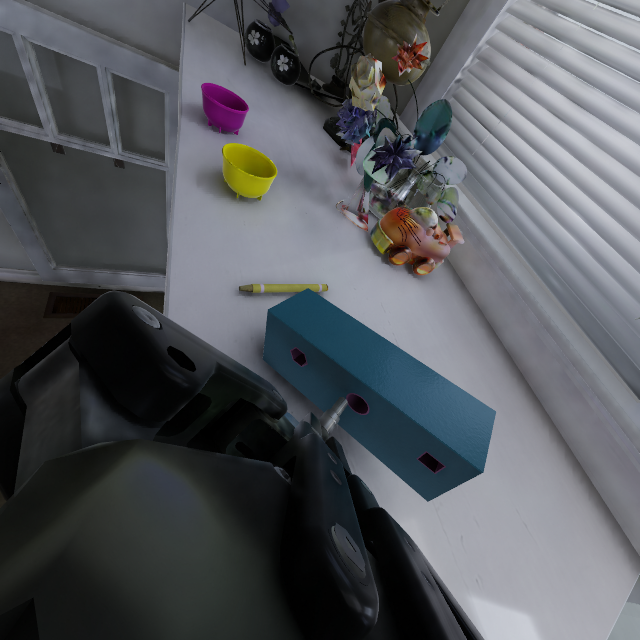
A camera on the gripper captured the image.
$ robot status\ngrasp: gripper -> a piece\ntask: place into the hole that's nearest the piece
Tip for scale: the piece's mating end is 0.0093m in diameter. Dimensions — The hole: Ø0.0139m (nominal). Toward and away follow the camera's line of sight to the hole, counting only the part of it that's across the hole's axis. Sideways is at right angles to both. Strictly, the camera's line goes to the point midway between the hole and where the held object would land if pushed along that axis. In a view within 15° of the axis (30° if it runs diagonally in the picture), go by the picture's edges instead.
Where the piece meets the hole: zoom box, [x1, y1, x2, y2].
[300, 340, 400, 440]
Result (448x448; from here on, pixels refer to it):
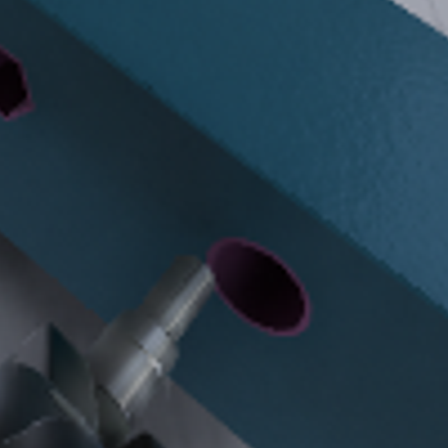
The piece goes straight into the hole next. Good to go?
No. Tilt the piece's back end 3 deg left and 4 deg toward the camera, pivoting on its leading end. Shift the piece 7.0 mm right and 2.1 mm away from the camera. Then slide it straight in.
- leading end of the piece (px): (196, 271)
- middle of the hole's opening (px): (257, 287)
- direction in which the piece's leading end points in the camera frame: [0.59, -0.51, 0.63]
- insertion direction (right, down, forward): [0.61, -0.43, 0.67]
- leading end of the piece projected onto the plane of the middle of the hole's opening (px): (221, 242)
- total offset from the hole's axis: 7.3 mm
